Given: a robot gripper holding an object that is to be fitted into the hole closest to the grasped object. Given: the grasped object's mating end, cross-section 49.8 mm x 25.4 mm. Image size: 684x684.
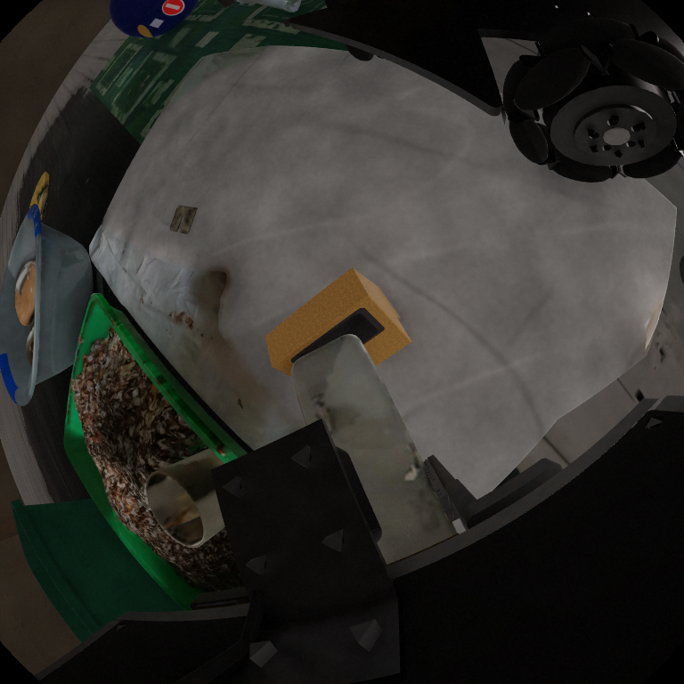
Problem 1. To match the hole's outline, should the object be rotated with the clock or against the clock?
against
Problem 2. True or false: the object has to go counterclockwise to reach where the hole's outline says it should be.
True.
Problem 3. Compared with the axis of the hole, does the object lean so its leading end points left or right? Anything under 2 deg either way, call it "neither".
neither
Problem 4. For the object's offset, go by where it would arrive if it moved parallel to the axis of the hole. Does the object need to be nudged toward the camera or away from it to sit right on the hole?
Toward it
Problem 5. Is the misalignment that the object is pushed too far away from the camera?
Yes
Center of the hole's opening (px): [338, 344]
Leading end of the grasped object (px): [327, 355]
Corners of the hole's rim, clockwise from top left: [295, 358], [358, 311], [379, 331], [320, 372]
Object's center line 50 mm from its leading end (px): [353, 418]
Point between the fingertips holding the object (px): [384, 491]
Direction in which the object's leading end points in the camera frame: [-0.33, -0.72, 0.62]
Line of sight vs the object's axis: 53 deg
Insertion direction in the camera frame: [-0.31, -0.73, 0.61]
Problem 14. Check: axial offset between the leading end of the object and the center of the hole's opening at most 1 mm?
No
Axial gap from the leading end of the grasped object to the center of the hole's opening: 3.8 mm
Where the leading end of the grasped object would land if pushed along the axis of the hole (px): [325, 351]
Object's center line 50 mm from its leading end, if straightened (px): [351, 419]
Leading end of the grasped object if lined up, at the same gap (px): [339, 348]
